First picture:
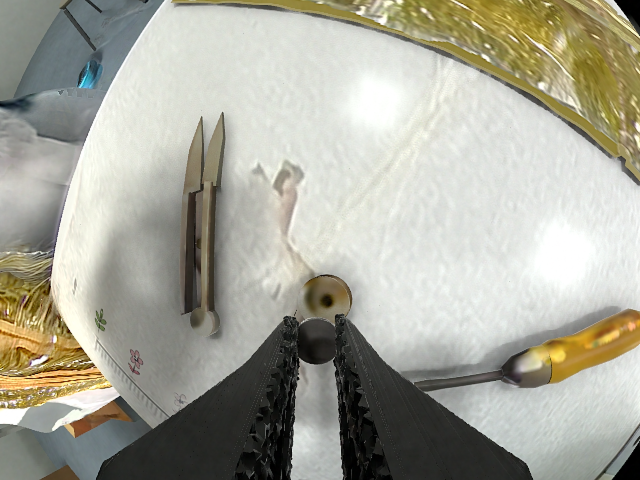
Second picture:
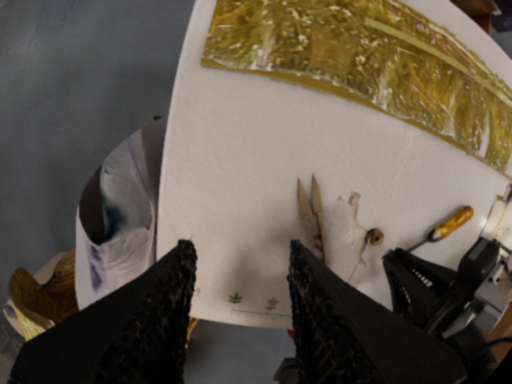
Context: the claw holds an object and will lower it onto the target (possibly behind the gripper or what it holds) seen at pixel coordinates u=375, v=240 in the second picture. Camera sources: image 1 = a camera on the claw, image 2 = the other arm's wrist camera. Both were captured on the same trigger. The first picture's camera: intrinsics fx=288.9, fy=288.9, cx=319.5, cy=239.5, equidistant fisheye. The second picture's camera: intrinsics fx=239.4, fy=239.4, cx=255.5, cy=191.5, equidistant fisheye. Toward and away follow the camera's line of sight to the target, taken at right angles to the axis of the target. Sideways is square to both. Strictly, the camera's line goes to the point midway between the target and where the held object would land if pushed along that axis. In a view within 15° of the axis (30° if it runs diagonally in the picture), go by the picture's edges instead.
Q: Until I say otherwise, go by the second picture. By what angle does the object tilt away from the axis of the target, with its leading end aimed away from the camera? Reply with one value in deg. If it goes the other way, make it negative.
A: -3.1
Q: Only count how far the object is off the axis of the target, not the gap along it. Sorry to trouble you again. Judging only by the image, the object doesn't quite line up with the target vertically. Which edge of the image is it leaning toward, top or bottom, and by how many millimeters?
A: Bottom, 1.1 mm
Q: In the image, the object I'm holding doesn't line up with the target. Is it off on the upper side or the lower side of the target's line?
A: lower
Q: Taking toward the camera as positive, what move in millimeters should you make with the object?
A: 9.0 mm
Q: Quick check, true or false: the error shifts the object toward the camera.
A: False
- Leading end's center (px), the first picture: (316, 339)
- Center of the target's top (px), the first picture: (323, 302)
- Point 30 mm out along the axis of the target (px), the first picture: (302, 320)
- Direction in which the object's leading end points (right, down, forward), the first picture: [0.00, 0.09, 1.00]
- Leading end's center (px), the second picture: (388, 255)
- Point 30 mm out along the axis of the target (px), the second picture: (387, 253)
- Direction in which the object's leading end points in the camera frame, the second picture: [-0.25, -0.18, 0.95]
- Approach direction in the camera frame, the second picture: [-0.04, -0.34, 0.94]
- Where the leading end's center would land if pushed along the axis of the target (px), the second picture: (378, 244)
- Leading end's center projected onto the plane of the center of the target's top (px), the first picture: (331, 321)
